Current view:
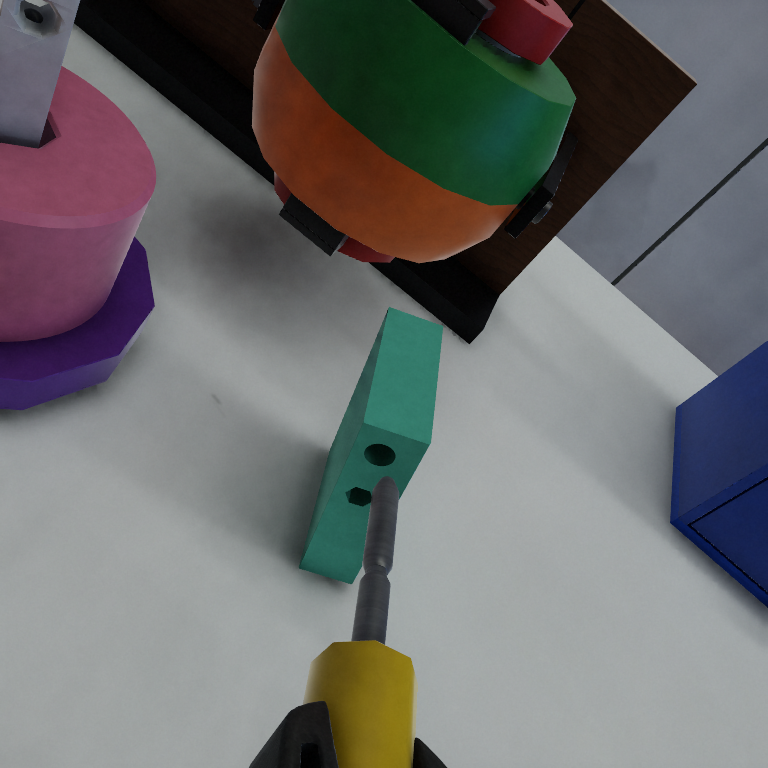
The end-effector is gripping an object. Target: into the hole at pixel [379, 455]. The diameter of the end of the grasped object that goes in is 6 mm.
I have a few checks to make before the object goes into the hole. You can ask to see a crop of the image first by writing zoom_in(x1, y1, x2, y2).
zoom_in(180, 290, 500, 610)
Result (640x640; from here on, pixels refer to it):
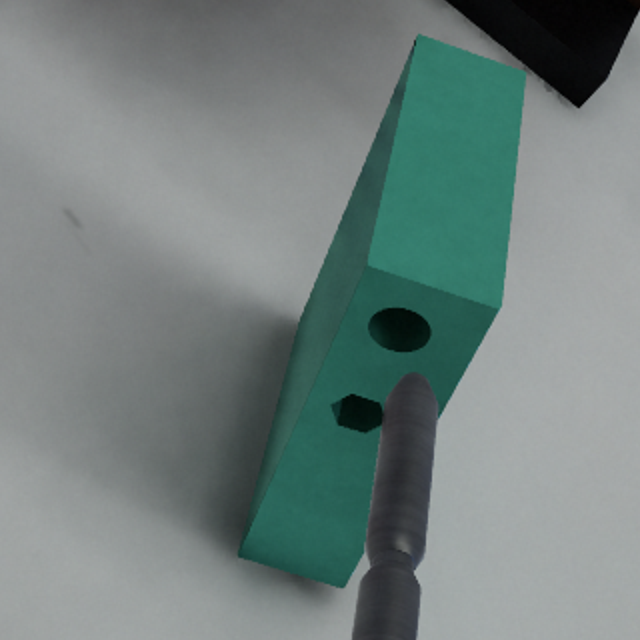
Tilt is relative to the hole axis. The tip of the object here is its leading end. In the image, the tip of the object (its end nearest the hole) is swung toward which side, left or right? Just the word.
left
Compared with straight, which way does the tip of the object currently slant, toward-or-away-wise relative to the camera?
Away from the camera
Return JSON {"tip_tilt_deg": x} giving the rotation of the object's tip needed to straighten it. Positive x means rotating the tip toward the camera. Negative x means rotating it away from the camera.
{"tip_tilt_deg": 6}
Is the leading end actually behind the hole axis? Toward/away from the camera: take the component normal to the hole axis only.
no
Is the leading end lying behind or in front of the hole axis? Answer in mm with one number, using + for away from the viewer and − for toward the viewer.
-9.6
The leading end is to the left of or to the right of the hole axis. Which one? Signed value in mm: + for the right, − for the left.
2.9
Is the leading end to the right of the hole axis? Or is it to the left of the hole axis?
right
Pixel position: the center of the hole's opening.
[399, 330]
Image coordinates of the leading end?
[414, 382]
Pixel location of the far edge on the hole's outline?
[395, 351]
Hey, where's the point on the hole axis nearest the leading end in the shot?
[380, 431]
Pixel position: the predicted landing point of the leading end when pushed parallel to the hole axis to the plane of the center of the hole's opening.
[431, 280]
